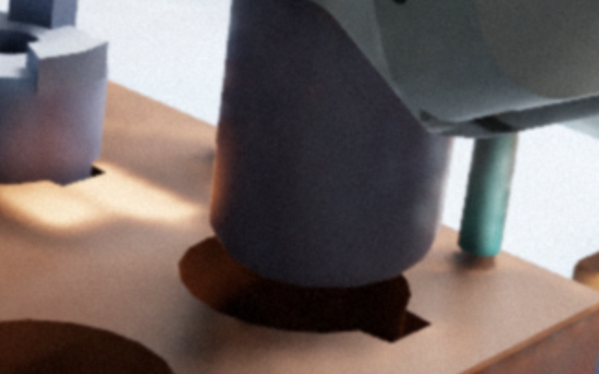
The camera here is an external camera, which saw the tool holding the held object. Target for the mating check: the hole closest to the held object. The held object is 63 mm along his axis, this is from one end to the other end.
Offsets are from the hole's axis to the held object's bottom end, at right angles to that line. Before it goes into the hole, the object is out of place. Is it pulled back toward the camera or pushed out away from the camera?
Pushed out
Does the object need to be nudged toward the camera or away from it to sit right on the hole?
Toward it
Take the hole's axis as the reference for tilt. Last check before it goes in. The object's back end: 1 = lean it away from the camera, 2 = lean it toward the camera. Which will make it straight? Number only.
1
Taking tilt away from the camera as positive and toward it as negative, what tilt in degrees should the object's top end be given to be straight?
+9.0°
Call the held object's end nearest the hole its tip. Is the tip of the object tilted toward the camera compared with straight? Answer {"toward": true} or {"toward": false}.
{"toward": false}
